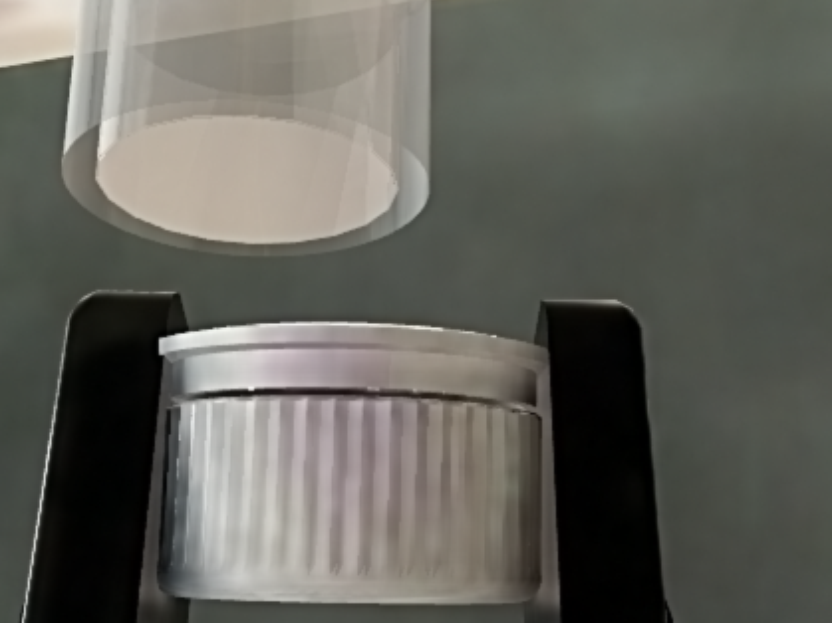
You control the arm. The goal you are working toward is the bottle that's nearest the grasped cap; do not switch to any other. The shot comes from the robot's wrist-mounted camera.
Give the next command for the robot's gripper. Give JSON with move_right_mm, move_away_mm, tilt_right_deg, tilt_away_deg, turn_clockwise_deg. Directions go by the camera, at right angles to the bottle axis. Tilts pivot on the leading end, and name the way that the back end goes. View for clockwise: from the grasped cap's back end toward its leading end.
{"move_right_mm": -7.9, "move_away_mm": 5.5, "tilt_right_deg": 0, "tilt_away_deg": -12, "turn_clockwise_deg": 0}
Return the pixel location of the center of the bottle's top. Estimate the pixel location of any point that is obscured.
(247, 186)
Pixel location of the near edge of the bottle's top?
(245, 115)
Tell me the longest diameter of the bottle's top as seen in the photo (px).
302 px
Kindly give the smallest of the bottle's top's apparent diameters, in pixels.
126 px
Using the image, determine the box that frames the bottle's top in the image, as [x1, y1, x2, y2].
[96, 116, 397, 244]
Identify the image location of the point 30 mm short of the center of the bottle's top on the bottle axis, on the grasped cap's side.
(226, 595)
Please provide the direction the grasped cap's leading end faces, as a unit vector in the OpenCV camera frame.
[0.02, -0.98, 0.20]
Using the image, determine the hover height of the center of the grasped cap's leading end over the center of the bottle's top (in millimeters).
14.3 mm
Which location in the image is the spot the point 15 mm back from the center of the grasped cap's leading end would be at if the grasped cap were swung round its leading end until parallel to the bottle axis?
(350, 570)
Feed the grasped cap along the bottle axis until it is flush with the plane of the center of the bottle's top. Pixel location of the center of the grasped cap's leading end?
(359, 157)
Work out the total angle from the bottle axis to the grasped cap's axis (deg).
12°
